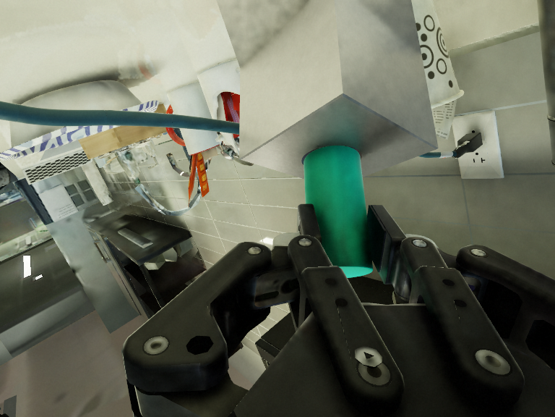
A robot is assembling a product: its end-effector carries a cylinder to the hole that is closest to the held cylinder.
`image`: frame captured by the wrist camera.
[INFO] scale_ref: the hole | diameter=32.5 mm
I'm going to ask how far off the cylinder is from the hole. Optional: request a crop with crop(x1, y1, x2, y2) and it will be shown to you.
crop(240, 110, 420, 290)
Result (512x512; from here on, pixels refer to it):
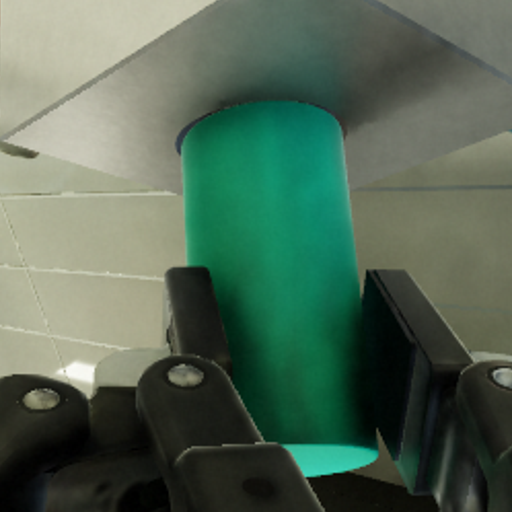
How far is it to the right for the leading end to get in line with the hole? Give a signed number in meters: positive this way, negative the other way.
0.0000
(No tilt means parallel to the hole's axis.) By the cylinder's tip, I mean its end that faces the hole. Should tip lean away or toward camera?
toward
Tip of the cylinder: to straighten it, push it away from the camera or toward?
Toward
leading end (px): (260, 140)
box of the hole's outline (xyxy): [175, 100, 347, 173]
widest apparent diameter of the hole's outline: 173 px
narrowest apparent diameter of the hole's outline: 72 px
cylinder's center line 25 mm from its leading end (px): (271, 262)
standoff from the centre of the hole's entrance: 0.0013 m
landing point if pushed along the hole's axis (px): (259, 134)
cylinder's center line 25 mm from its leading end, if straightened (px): (269, 266)
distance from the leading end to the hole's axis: 0.0023 m
